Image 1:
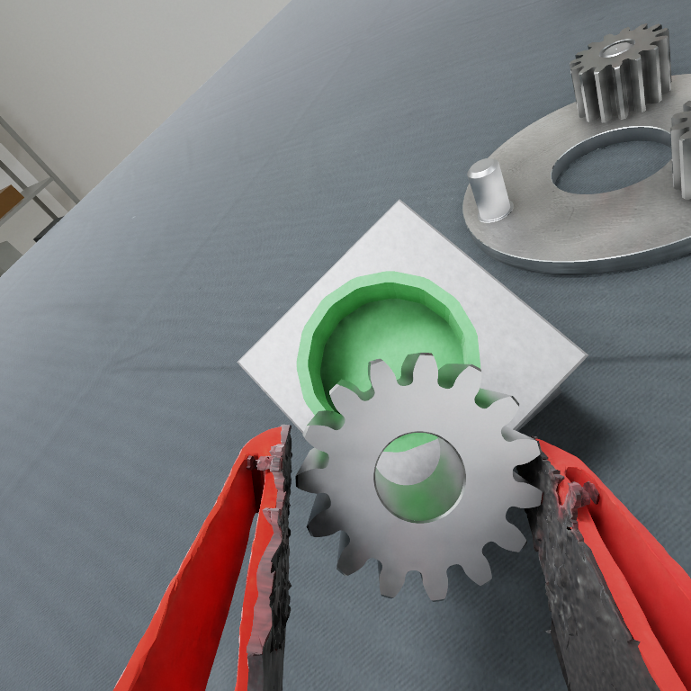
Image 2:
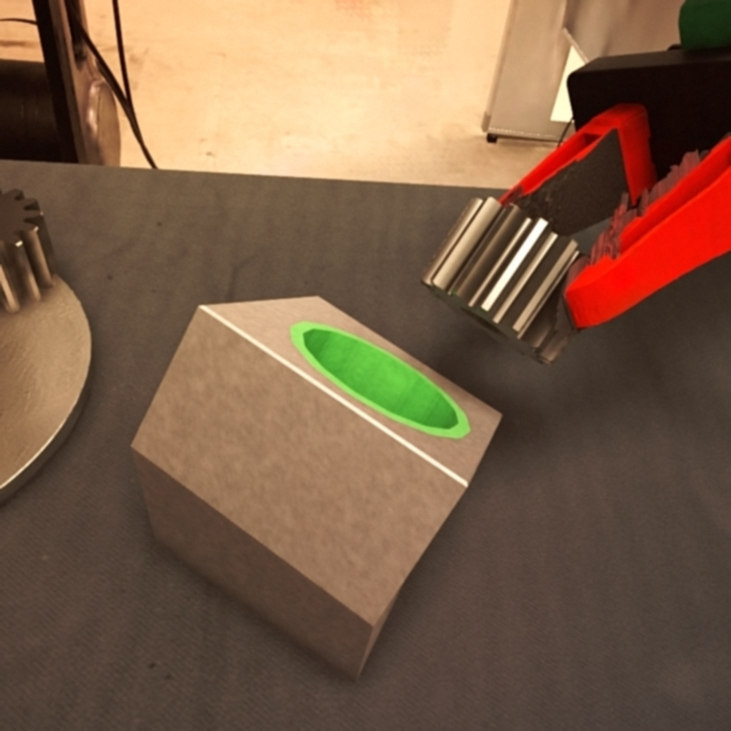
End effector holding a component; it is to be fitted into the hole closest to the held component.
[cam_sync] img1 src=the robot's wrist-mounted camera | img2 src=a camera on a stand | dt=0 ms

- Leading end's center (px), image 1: (405, 450)
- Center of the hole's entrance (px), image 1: (385, 358)
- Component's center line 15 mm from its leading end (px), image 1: (413, 464)
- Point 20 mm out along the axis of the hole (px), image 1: (376, 342)
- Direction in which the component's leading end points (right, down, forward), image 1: [0.03, 0.03, 1.00]
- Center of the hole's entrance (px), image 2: (381, 376)
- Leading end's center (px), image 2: (484, 323)
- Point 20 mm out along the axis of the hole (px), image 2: (422, 307)
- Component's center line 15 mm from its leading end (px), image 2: (516, 276)
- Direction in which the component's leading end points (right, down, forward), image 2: [-0.56, 0.83, 0.04]
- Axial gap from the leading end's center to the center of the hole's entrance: 21.6 mm
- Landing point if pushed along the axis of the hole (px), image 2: (442, 389)
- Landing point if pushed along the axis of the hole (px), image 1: (411, 451)

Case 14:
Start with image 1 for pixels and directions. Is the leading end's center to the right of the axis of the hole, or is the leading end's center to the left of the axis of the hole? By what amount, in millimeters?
6.3 mm right

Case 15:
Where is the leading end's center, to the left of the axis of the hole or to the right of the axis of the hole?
Right

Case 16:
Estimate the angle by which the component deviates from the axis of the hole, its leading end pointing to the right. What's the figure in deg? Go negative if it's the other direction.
-8.6

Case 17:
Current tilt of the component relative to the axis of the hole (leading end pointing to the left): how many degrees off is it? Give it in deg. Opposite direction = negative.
8.6

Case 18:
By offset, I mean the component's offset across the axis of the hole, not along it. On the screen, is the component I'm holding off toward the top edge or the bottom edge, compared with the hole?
bottom

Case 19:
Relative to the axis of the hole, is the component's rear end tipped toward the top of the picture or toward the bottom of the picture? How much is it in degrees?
10.4 degrees down

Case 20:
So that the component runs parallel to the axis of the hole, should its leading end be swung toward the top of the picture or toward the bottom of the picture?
Down
